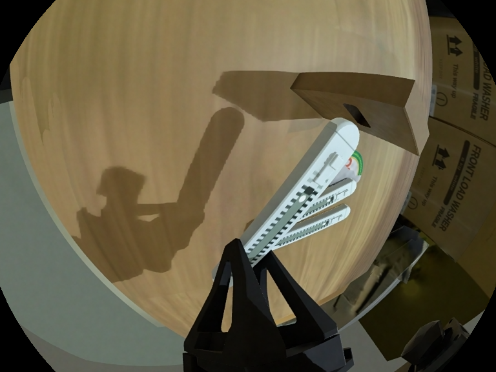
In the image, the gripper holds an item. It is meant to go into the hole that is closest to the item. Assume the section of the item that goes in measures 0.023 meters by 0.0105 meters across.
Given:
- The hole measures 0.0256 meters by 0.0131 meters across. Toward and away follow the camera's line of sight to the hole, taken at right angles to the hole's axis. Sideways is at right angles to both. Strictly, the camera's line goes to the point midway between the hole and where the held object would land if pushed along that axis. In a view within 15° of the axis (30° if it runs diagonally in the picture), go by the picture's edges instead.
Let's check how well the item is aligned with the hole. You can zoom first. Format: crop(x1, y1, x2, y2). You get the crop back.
crop(190, 30, 430, 270)
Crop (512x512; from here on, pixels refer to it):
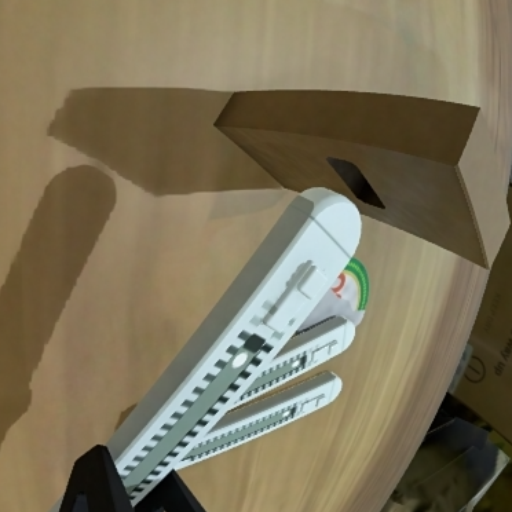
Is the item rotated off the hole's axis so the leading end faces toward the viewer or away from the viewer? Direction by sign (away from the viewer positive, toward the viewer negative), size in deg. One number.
-4
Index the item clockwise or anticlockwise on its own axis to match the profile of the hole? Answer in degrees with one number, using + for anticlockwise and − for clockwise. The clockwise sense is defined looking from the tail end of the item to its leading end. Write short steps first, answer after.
Across its leading end, its midline runs from (331, 192) to (357, 205)
Matched to the hole, that would run from (331, 192) to (358, 205)
So it's rolled about 1° anticlockwise
Final answer: -1
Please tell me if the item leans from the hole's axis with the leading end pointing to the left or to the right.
right
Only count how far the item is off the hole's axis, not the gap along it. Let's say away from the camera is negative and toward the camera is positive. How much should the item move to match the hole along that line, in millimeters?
-21.3 mm
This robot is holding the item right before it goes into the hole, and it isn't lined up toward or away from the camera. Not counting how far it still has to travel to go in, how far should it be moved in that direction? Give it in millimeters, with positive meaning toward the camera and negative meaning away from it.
-21.3 mm
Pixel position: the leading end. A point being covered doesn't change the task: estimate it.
(344, 198)
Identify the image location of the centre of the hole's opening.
(356, 183)
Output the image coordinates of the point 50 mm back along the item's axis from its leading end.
(233, 346)
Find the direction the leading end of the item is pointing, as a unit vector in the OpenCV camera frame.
[0.54, -0.76, -0.36]
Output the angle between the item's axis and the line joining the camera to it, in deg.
76°
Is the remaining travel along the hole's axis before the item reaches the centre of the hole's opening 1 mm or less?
no
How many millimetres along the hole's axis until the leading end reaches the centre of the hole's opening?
13.7 mm
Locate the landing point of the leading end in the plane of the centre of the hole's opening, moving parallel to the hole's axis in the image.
(366, 158)
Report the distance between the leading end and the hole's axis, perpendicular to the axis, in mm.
21.3 mm
